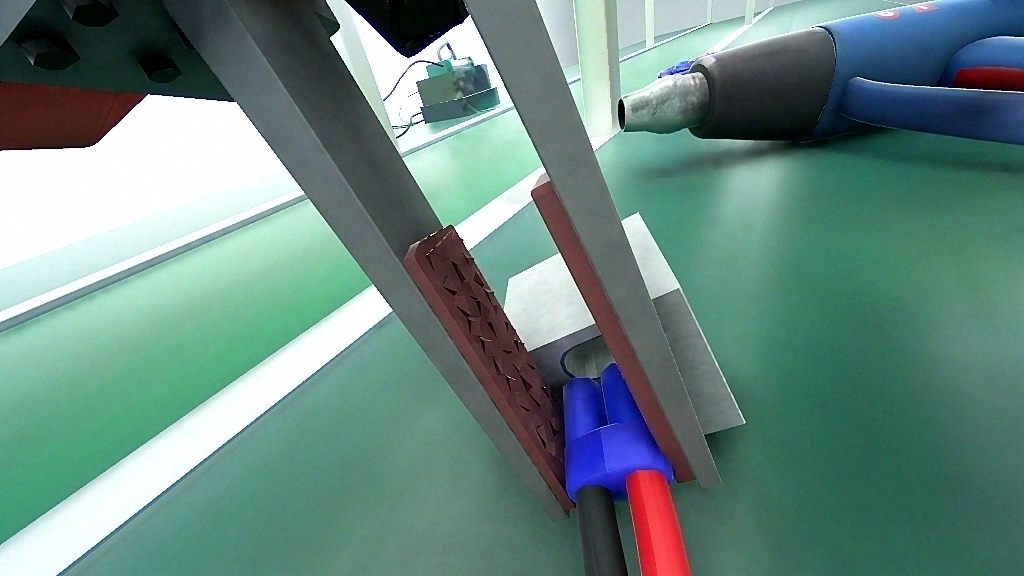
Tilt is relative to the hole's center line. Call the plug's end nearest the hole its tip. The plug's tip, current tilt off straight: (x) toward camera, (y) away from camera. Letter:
y

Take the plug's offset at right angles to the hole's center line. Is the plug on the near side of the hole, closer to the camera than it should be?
No

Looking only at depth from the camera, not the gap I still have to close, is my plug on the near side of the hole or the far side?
It's on the far side.

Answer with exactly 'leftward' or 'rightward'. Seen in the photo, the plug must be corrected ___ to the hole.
rightward

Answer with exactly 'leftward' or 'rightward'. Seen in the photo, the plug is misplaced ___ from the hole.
leftward
